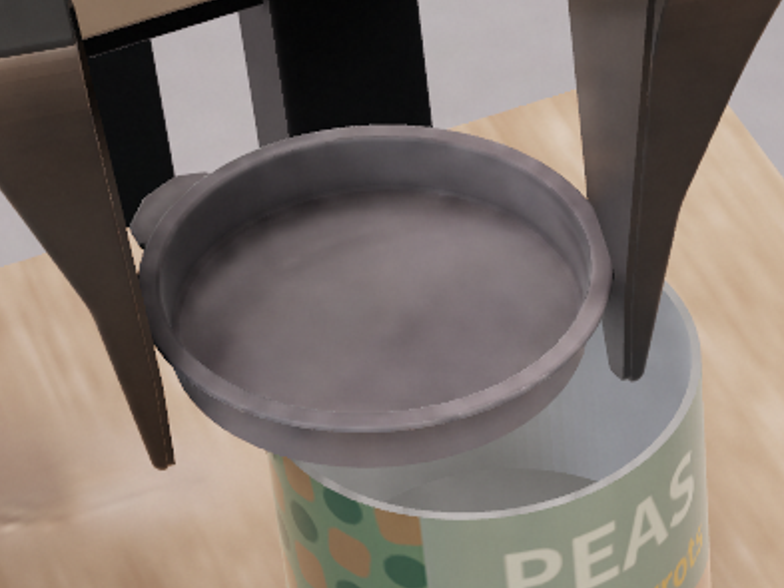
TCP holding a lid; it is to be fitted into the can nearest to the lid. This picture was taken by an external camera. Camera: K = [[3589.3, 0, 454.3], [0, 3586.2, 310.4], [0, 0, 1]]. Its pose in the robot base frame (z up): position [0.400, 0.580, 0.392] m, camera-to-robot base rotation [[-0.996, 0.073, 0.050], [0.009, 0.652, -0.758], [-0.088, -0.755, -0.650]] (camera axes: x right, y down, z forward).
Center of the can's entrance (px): [478, 365]
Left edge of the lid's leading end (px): [167, 343]
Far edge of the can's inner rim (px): [459, 231]
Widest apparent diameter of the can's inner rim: 425 px
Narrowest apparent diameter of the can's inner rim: 281 px
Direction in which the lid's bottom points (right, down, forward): [0.04, 0.77, 0.64]
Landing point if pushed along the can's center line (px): [384, 368]
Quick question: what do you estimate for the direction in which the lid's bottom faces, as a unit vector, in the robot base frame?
[0.05, 0.01, -1.00]
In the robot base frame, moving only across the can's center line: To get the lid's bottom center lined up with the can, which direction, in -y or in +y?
+y
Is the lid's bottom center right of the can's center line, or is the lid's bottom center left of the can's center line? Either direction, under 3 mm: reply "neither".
Left
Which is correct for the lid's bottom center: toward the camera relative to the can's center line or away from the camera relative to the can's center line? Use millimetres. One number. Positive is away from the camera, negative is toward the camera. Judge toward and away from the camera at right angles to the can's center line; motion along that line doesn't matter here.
2
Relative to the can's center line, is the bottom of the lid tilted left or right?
Left
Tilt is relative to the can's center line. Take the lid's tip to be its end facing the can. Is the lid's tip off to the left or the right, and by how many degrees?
The left, 3°
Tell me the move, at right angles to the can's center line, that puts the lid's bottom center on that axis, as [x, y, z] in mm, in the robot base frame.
[-13.4, 0.9, 0.0]
